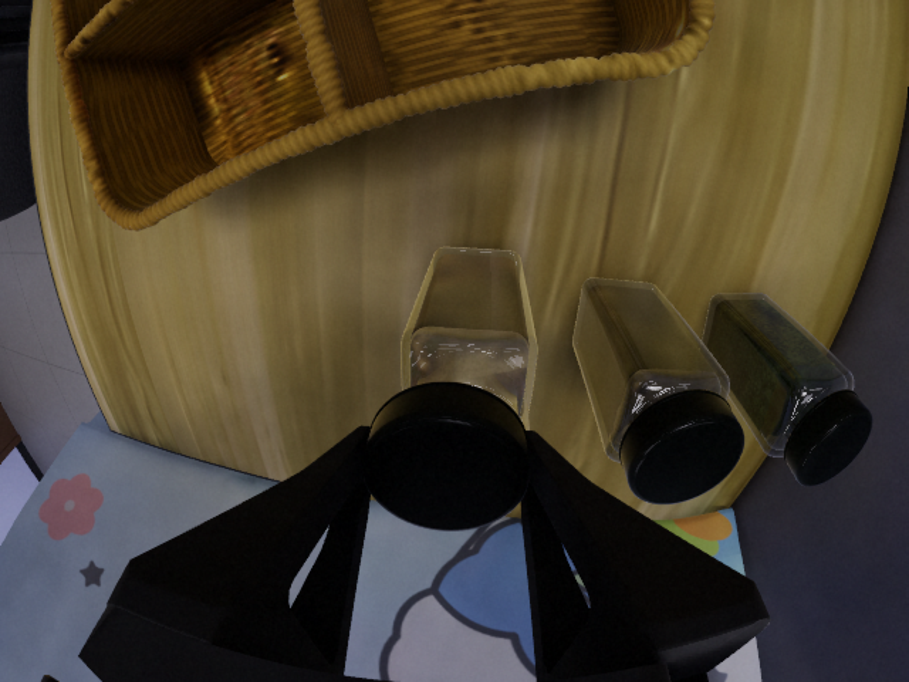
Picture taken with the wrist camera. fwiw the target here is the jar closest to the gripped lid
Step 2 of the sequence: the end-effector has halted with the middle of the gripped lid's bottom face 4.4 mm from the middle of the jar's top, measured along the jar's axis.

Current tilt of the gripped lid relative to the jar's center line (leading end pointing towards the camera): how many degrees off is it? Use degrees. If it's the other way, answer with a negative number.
-5
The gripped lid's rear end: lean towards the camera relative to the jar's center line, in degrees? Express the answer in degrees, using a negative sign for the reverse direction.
5
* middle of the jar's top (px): (463, 435)
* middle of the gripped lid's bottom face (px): (448, 448)
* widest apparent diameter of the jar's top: 133 px
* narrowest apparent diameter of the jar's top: 96 px
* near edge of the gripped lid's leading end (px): (453, 380)
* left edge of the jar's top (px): (396, 428)
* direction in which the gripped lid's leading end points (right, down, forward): [0.06, -0.44, 0.90]
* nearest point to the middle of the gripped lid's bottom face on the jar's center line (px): (462, 447)
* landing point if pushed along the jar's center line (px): (449, 436)
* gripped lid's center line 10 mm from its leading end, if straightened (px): (444, 475)
